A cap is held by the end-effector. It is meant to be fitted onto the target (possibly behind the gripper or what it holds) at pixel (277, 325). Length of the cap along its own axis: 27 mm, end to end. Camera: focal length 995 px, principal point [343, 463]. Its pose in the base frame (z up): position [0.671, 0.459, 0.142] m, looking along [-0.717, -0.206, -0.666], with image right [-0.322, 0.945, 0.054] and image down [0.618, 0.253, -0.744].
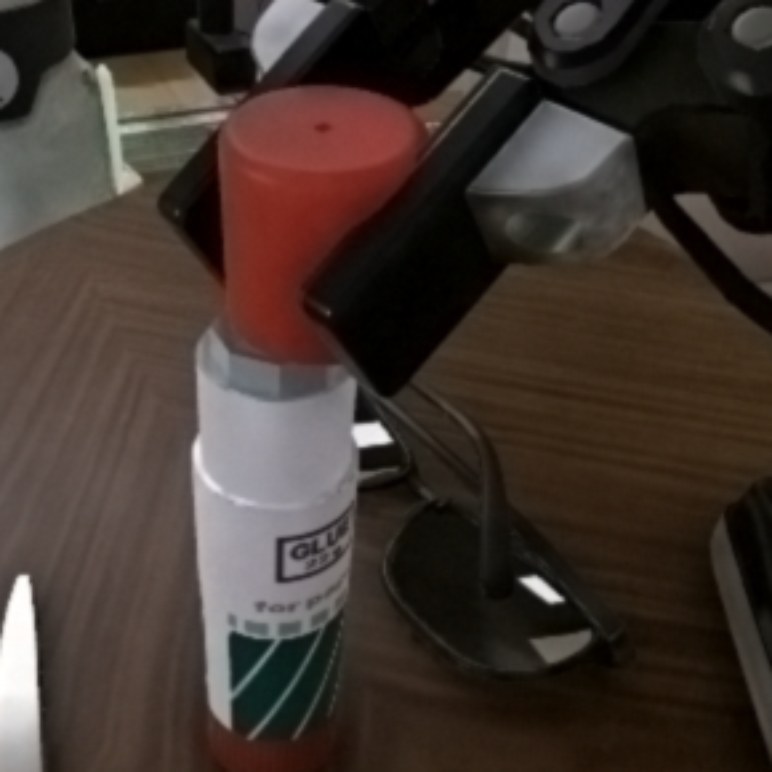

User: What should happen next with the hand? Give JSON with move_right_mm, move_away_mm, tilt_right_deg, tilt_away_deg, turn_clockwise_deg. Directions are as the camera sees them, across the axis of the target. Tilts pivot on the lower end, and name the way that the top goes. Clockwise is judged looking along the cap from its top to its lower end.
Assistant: {"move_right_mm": -6.3, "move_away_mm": 0.3, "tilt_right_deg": 2, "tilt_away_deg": 2, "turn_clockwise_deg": 0}

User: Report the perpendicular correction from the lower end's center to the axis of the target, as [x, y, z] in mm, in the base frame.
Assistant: [1.8, -6.0, 0.0]

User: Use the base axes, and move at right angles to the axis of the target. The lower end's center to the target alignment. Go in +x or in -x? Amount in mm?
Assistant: +x, 2 mm

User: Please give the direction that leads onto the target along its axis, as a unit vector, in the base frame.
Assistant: [0.00, 0.00, -1.00]

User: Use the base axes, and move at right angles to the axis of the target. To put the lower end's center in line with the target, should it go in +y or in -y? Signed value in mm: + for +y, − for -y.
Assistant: -6
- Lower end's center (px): [322, 308]
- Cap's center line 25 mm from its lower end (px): [325, 138]
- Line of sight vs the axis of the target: 56 degrees
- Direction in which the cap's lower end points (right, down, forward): [-0.03, 0.72, 0.70]
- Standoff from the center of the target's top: 3 mm
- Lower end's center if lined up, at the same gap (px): [277, 305]
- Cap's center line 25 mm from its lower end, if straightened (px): [330, 135]
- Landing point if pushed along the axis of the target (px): [321, 328]
